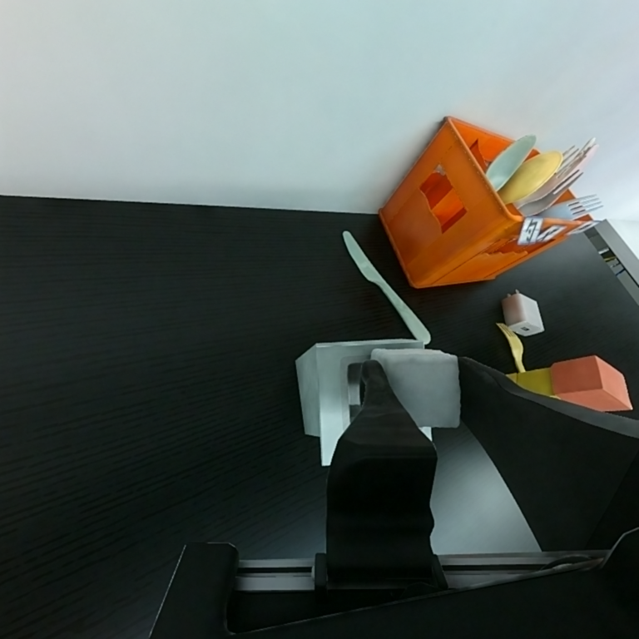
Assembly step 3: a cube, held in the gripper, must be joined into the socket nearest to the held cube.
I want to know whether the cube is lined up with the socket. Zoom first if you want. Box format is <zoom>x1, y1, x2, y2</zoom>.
<zoom>310, 260, 500, 450</zoom>
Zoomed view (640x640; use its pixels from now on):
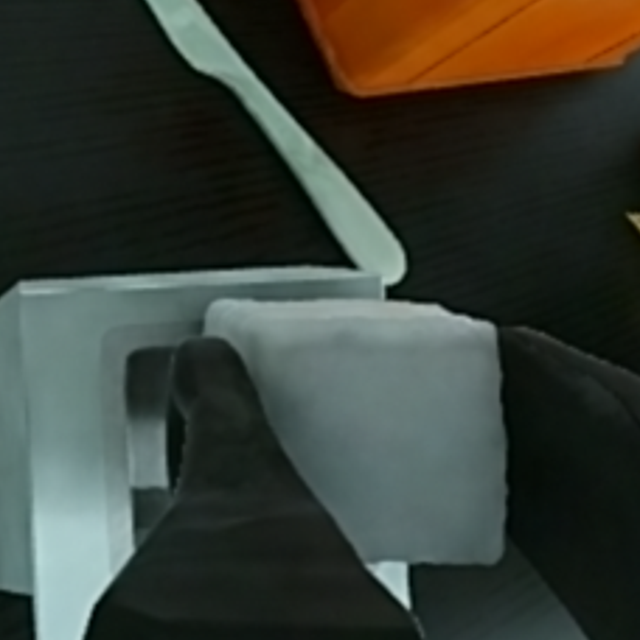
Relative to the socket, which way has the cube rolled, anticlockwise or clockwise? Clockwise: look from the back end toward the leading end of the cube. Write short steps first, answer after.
Across its leading end, its midline runs from (301, 298) to (304, 501)
Matched to the socket, that would run from (295, 298) to (310, 501)
So it's rolled about 3° clockwise
Answer: clockwise
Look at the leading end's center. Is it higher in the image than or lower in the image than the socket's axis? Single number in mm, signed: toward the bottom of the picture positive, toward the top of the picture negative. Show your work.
Leading end at (303, 399), socket at (238, 451)
Gap along the axis ≈ 2.2 mm
Pushed straight in, it lands at (298, 396)
Its miss has a component of 54.3 px toward the top of the picture
Scale that way ≈ 6.11 px/mm
Offset = 54.3 / 6.11 = 8.9 mm
Answer: -8.9
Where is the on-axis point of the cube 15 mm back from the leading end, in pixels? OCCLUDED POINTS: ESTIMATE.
(338, 418)
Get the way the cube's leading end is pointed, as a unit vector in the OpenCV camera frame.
[0.01, 0.07, 1.00]
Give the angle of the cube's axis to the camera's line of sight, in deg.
21
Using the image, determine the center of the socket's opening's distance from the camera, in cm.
13.9 cm
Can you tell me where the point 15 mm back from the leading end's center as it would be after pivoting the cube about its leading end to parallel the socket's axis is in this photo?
(340, 419)
